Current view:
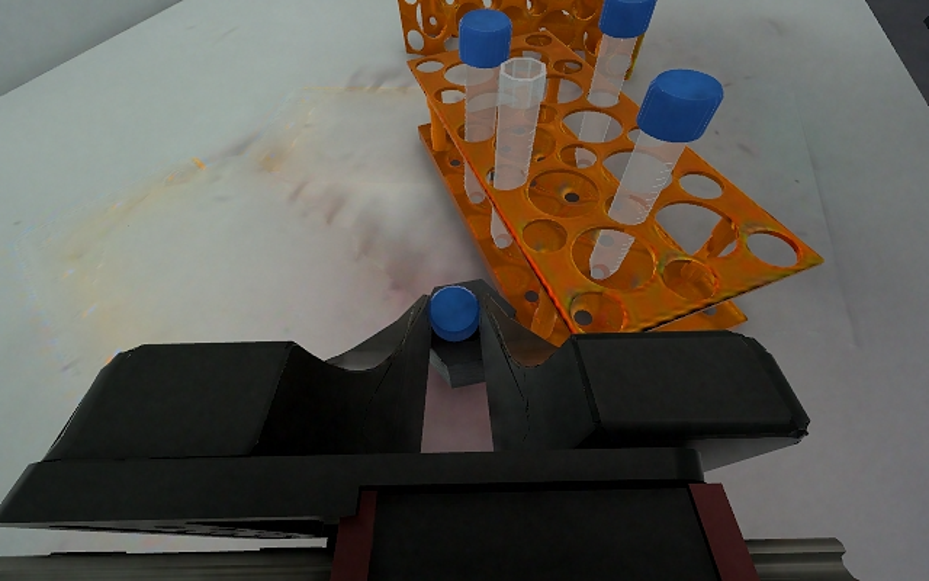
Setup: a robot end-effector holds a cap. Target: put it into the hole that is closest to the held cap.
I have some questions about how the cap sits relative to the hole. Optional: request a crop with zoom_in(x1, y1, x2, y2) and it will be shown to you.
zoom_in(380, 230, 530, 380)
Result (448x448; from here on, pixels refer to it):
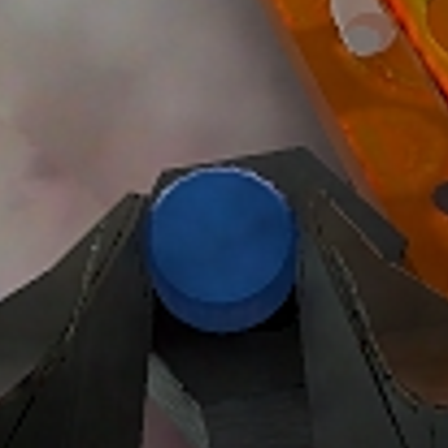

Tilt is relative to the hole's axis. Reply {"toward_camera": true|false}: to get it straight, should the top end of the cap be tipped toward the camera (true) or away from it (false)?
{"toward_camera": false}

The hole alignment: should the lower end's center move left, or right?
Right

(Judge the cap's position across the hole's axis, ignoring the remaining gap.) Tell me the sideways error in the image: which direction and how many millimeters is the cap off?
Left, 4.6 mm
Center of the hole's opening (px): (255, 265)
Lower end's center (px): (223, 260)
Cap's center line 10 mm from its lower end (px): (221, 240)
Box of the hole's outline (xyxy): [180, 201, 331, 333]
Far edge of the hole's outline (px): (248, 201)
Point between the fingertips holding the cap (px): (219, 180)
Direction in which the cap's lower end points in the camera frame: [0.01, 0.34, 0.94]
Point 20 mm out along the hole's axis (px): (249, 192)
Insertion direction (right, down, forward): [0.04, 0.55, 0.84]
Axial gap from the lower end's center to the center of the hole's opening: 2.5 mm
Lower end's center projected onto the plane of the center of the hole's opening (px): (224, 268)
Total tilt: 13°
